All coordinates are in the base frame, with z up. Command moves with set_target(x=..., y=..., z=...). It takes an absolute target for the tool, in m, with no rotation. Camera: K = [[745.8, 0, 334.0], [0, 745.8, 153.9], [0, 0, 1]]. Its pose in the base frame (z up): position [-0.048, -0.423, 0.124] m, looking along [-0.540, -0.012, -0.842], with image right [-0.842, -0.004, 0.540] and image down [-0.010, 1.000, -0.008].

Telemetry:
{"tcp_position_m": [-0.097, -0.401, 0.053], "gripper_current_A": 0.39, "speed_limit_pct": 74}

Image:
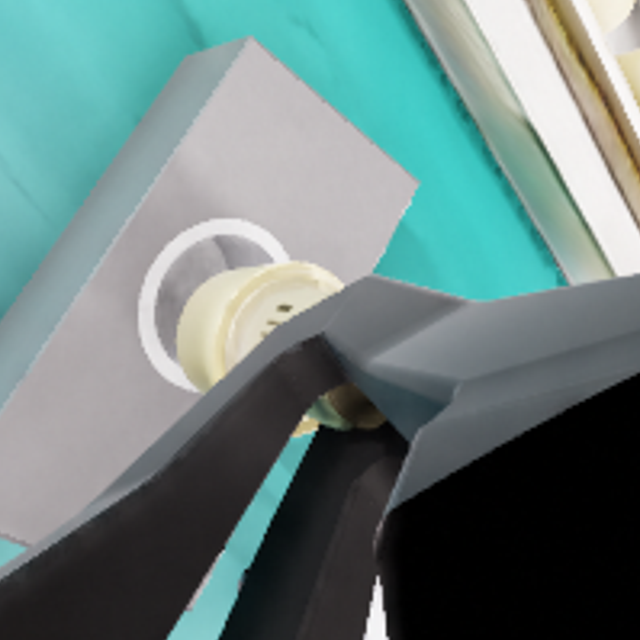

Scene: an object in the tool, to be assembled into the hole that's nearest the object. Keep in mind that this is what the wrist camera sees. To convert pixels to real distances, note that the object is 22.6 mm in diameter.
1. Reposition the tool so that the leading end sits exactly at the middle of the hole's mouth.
set_target(x=-0.098, y=-0.404, z=0.045)
